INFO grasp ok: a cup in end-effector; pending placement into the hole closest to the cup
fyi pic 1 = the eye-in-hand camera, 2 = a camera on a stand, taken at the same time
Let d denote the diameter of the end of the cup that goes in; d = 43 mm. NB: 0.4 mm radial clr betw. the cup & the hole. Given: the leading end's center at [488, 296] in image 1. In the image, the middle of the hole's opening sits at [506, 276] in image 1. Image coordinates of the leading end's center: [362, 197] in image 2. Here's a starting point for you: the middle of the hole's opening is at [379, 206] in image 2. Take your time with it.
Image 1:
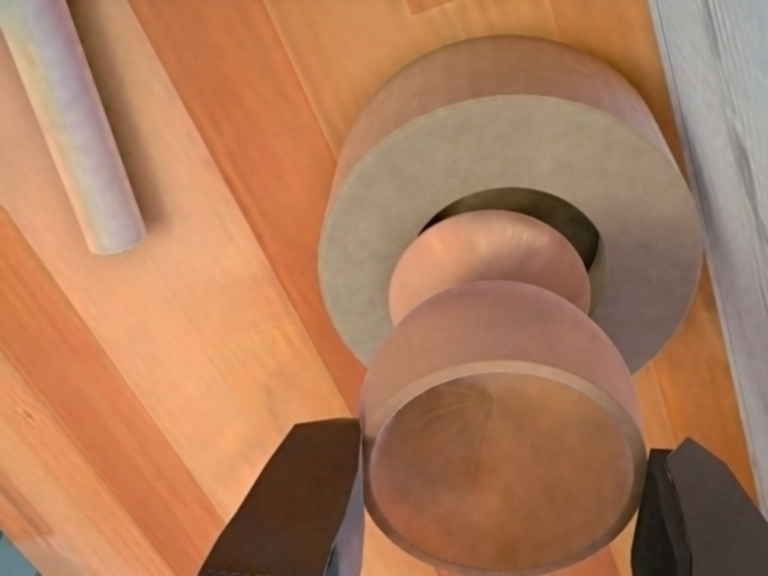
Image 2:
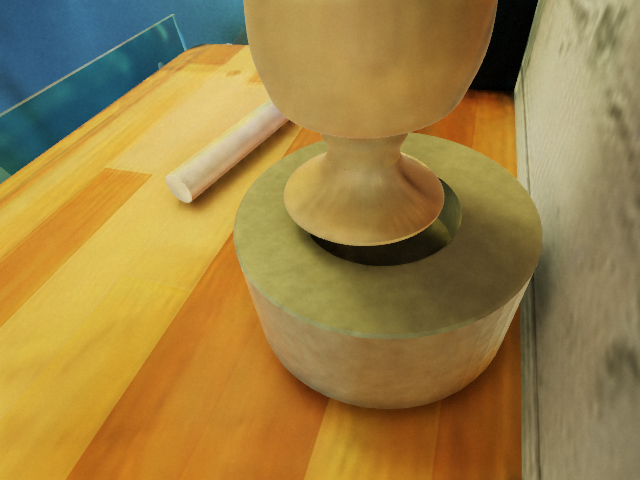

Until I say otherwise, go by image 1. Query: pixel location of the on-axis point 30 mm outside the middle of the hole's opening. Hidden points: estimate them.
[515, 362]
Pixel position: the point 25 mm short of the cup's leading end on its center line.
[492, 362]
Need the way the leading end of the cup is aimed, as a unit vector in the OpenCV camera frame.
[0.07, -0.50, 0.86]
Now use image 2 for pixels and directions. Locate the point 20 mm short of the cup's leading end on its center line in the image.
[363, 129]
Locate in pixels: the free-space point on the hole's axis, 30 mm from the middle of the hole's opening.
[382, 106]
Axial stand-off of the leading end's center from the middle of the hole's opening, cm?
0.37 cm
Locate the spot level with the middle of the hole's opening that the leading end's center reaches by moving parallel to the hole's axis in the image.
[362, 207]
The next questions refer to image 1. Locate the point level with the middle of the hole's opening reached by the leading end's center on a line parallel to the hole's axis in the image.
[487, 286]
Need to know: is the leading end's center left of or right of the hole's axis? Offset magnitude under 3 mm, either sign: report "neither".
Left
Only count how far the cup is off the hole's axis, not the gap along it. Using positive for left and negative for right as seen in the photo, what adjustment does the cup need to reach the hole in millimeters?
-4.3 mm
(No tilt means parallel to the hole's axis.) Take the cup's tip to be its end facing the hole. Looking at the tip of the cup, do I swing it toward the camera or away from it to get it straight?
Toward
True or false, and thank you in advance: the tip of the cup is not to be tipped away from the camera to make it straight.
True
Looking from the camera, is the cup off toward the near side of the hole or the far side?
Far side
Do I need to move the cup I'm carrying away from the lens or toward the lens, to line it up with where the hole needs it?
I need to move it toward the lens.
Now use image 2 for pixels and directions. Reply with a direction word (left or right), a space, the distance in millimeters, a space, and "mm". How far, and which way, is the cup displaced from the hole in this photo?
left 4.9 mm
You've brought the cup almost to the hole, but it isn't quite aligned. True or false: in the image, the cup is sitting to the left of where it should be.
True
